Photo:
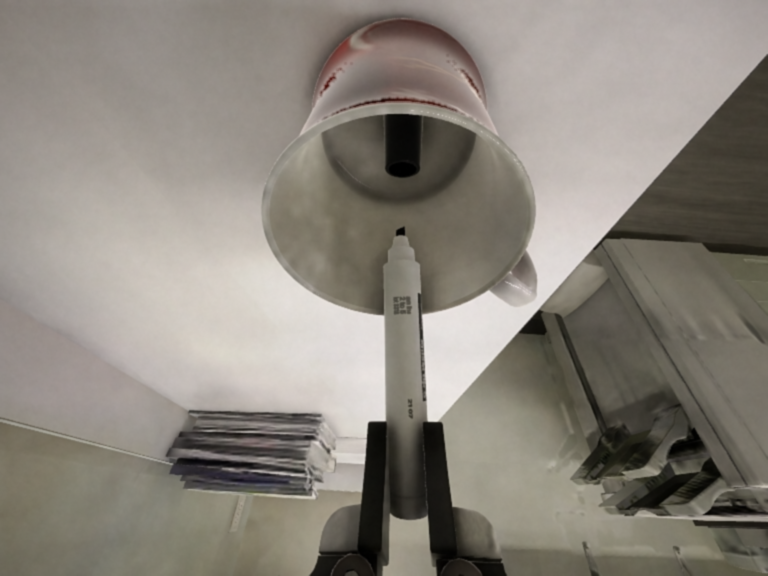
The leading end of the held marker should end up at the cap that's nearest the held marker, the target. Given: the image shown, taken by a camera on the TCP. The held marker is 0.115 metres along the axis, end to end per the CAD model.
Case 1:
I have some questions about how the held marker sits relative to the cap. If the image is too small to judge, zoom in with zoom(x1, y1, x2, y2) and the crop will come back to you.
zoom(320, 110, 520, 310)
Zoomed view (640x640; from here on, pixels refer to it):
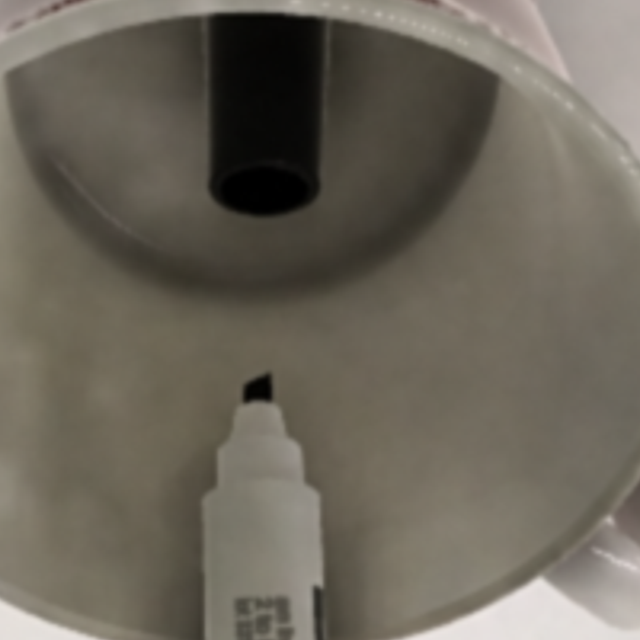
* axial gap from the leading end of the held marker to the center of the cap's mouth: 27.1 mm
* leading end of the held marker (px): [260, 375]
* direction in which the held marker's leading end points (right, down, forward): [-0.01, -0.96, 0.27]
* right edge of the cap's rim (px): [309, 190]
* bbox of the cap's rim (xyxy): [219, 165, 309, 212]
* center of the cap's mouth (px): [264, 190]
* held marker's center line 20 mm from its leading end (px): [264, 502]
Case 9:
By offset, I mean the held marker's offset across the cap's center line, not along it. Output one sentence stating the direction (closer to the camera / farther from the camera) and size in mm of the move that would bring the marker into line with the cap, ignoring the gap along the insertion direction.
Move it 3.9 mm closer to the camera.
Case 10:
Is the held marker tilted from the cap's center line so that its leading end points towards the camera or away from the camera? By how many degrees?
9° away
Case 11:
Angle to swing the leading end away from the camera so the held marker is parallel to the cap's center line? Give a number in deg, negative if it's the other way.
-9
